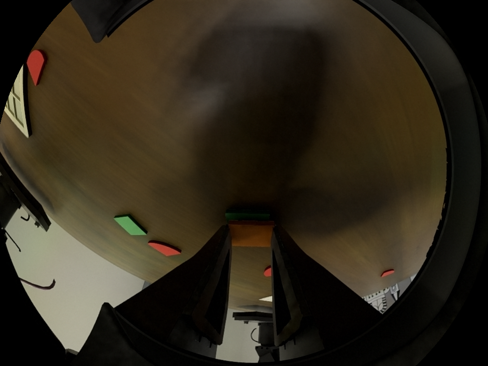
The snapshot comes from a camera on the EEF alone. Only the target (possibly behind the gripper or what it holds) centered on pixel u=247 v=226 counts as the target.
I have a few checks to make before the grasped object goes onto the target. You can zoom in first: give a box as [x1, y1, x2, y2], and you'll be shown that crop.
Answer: [200, 160, 300, 260]
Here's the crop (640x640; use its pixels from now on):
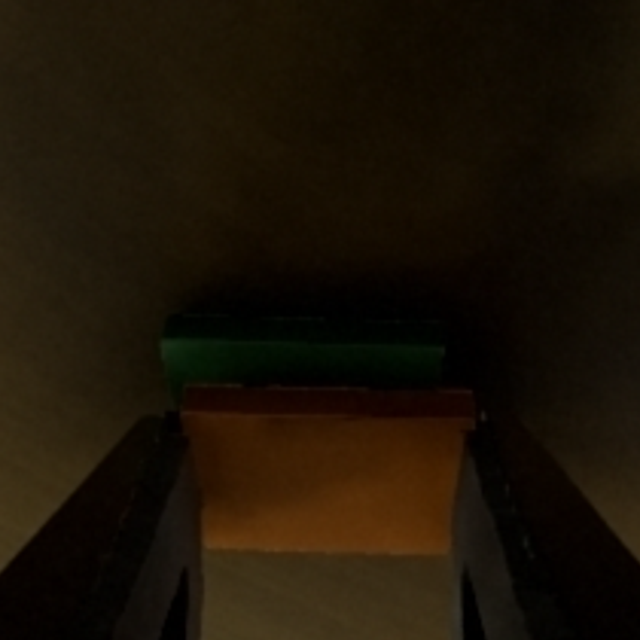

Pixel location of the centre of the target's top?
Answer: x=304, y=427

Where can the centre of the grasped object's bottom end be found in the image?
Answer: x=327, y=462

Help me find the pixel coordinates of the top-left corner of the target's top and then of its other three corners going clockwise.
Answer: x=157, y=339, x=445, y=348, x=429, y=498, x=189, y=488

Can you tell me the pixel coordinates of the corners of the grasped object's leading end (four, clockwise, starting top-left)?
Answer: x=183, y=382, x=474, y=388, x=448, y=525, x=207, y=520

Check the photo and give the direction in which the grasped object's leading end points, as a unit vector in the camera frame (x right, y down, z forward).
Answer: [0.06, -0.67, 0.74]

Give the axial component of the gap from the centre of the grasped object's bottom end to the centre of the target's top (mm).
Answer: 3

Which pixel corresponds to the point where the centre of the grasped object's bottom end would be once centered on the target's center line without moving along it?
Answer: x=302, y=455

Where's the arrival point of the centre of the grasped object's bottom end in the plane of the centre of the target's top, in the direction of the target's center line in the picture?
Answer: x=329, y=434

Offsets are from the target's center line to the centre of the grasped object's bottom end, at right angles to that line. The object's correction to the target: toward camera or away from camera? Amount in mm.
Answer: Toward camera, 1 mm.

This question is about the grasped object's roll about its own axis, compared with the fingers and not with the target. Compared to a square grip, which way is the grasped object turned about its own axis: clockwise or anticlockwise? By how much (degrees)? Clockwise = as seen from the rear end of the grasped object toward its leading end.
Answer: 0.4 degrees clockwise

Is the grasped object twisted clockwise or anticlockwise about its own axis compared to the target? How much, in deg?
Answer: 1.1 degrees clockwise

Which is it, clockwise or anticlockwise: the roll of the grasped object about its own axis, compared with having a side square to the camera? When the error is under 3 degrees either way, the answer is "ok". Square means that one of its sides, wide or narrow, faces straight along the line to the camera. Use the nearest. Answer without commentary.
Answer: ok
